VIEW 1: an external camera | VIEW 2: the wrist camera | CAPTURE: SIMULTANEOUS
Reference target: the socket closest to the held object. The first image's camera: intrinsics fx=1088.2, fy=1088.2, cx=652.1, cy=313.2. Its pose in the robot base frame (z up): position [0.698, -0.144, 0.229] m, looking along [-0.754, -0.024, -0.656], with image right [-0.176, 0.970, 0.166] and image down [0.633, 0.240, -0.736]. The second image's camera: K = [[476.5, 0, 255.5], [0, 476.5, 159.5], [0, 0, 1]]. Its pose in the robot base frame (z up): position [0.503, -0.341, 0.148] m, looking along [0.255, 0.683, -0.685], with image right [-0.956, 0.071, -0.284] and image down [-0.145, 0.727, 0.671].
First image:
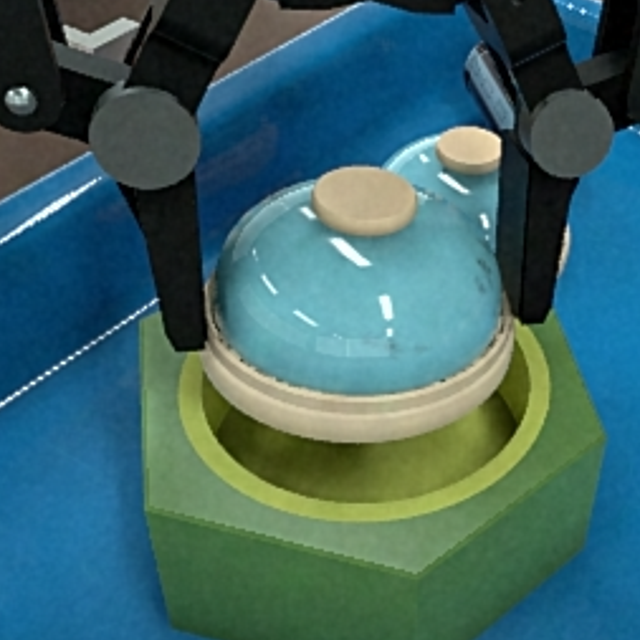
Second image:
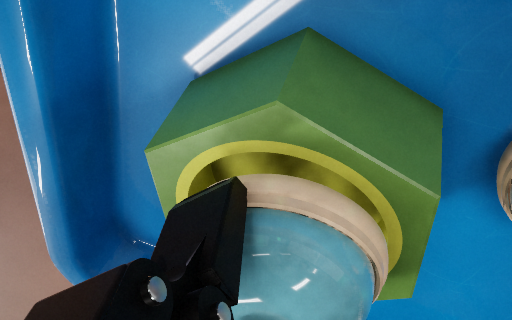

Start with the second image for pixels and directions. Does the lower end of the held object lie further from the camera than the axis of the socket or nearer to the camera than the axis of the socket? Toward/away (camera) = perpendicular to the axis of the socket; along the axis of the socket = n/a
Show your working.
The second image: leading end at [284, 242], socket at [282, 228]
The first image: leading end at [360, 338], socket at [371, 376]
Let g be the gap along the axis, d the offset away from the second image's camera, and s the offset to the right in the second image
s ≈ 1.8 mm
In the second image it looks 4.2 mm out along the axis: 0.8 g + 0.6 d = 4.2
In the first image it looks 8.4 mm out along the axis: 0.7 g - 0.4 d + 0.6 s = 8.4
Solving: g = 8.2 mm, d = -3.9 mm
Answer: nearer
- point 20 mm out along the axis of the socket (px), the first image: [371, 311]
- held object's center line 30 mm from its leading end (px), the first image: [364, 228]
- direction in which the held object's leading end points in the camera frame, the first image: [-0.19, 0.78, 0.60]
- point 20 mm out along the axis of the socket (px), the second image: [267, 276]
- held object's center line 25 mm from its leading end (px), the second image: [269, 310]
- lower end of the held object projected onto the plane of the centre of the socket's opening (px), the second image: [289, 223]
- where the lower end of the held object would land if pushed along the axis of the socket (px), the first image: [361, 364]
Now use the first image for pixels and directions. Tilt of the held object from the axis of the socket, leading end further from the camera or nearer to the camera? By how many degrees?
nearer, 3°
